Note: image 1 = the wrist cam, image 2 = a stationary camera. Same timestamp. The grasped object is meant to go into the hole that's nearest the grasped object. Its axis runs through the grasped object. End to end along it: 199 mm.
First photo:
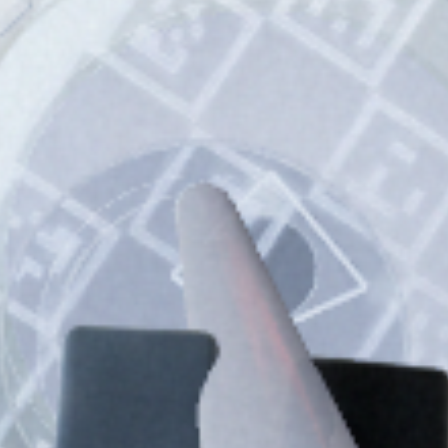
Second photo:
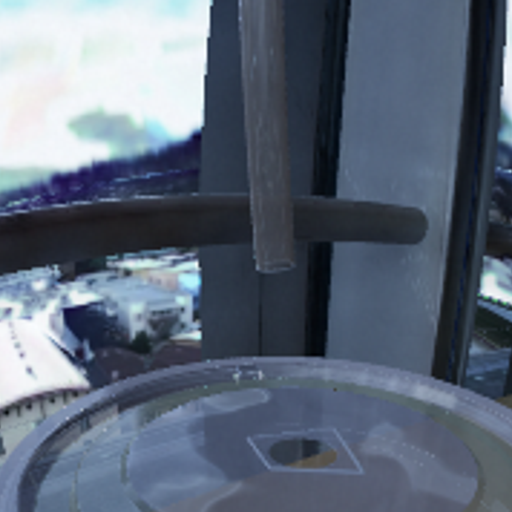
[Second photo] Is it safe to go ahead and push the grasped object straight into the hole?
Not yet. Tilt the grasped object's top 5.0 deg to the right and 8.4 deg further from the camera, pivoting on its lower end. Shift the grasped object 6.6 mm to the right and 5.6 mm nearer to the camera. Then slide it straight in.
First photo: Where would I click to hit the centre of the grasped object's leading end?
(205, 212)
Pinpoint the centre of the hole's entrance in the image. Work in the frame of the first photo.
(276, 259)
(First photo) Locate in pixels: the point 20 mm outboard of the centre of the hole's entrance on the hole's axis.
(286, 240)
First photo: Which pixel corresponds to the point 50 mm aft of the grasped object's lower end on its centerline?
(216, 249)
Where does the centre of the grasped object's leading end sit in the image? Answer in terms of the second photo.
(275, 267)
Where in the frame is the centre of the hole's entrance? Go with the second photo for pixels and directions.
(312, 448)
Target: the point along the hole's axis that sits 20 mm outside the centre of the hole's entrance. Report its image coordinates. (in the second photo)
(318, 326)
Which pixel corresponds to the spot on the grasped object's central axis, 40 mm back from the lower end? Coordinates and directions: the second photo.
(261, 9)
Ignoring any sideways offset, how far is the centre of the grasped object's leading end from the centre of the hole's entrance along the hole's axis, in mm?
28.0 mm
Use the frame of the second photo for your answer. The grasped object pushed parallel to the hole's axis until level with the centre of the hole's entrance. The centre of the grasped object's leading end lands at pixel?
(273, 432)
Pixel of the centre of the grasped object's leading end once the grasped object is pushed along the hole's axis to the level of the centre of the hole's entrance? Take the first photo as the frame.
(198, 241)
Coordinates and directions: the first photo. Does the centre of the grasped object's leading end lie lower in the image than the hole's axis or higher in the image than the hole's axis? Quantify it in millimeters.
Higher, 1.9 mm
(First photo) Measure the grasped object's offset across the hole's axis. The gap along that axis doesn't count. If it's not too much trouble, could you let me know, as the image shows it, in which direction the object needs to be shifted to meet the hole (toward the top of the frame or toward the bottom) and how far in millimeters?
Toward the bottom of the frame, 1.9 mm
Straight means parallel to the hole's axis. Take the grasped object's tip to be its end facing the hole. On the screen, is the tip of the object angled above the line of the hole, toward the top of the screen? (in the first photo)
Yes
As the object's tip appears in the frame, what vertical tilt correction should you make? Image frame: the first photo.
Tip tilted down
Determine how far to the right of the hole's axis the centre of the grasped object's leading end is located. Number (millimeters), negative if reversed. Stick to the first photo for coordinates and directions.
-8.4
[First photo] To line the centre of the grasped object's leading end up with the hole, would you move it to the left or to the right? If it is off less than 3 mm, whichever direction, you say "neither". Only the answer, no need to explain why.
Right
